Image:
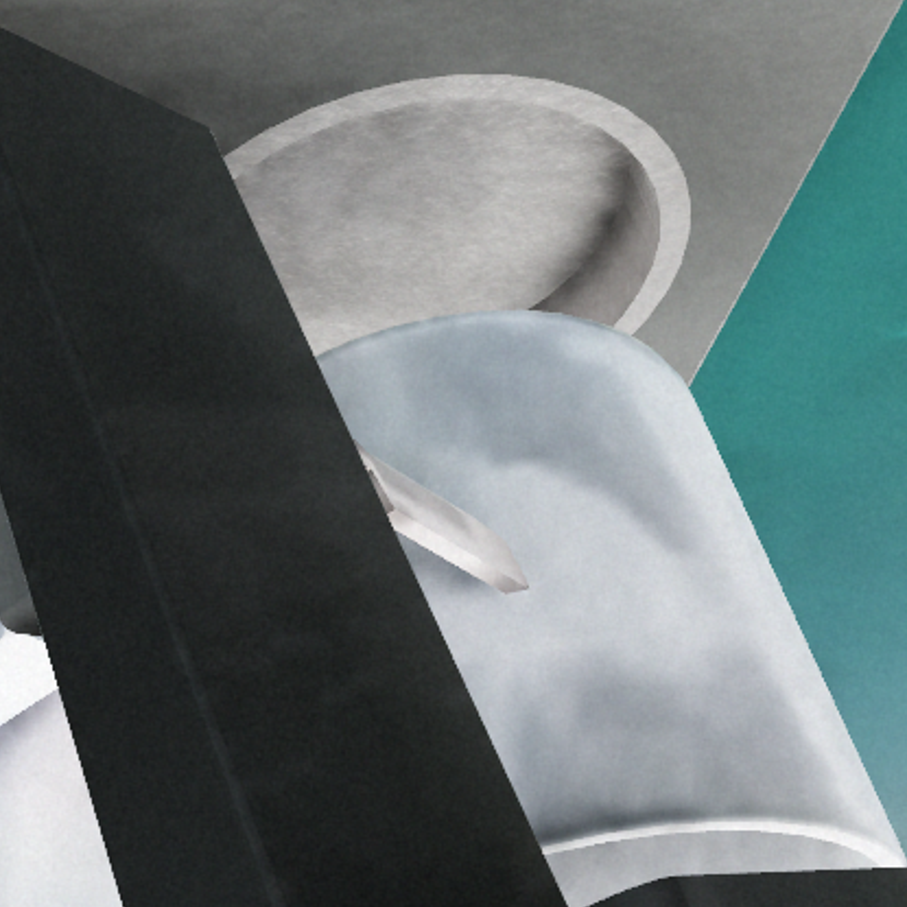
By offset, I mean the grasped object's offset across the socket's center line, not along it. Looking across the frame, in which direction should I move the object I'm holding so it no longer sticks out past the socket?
To the right.
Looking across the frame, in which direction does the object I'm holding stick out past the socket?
To the left.
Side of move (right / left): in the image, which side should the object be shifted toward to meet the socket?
Right
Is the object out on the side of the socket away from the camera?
No
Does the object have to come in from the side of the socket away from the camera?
No
